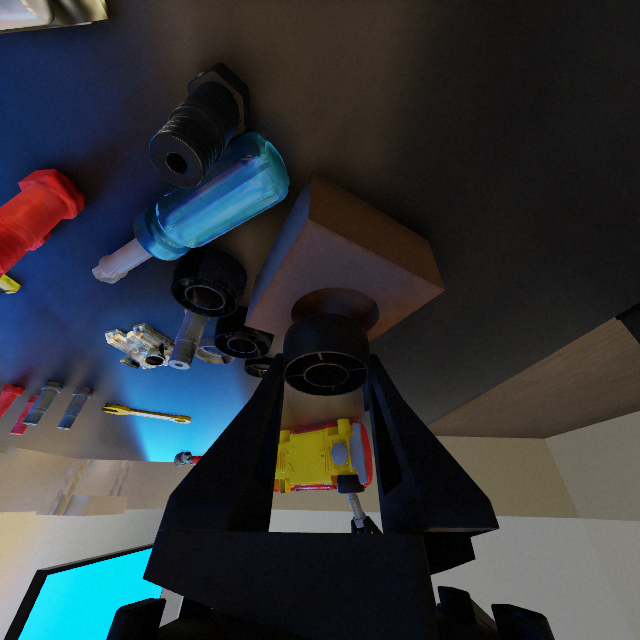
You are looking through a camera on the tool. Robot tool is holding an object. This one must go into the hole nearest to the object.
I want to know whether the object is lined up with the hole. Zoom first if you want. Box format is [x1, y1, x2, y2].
[250, 240, 410, 400]
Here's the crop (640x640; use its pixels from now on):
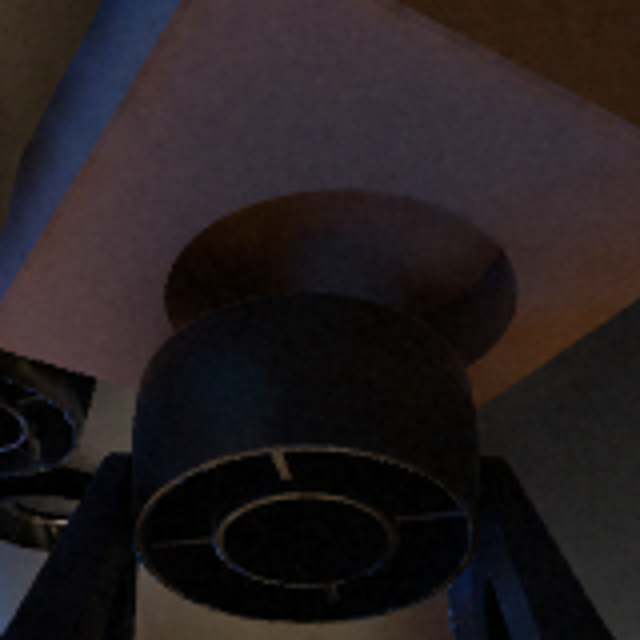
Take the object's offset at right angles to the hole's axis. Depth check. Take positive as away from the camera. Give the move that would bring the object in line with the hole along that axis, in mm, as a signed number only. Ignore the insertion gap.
-9.1
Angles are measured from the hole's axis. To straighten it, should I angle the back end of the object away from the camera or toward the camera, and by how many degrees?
Away from the camera, 7 degrees
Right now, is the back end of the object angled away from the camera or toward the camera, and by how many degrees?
Toward the camera, 7 degrees
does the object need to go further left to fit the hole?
no
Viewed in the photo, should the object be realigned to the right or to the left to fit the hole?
Right
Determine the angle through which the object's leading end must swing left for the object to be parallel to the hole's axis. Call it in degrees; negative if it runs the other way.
-1
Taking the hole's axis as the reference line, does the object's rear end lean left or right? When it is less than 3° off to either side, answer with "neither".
neither
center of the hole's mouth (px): (339, 309)
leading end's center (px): (304, 403)
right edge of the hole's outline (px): (516, 309)
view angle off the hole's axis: 54°
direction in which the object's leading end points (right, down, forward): [0.01, -0.74, 0.68]
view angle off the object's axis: 52°
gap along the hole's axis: 9.9 mm
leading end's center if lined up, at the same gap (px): (340, 368)
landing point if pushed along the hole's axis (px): (304, 345)
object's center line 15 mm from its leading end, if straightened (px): (303, 500)
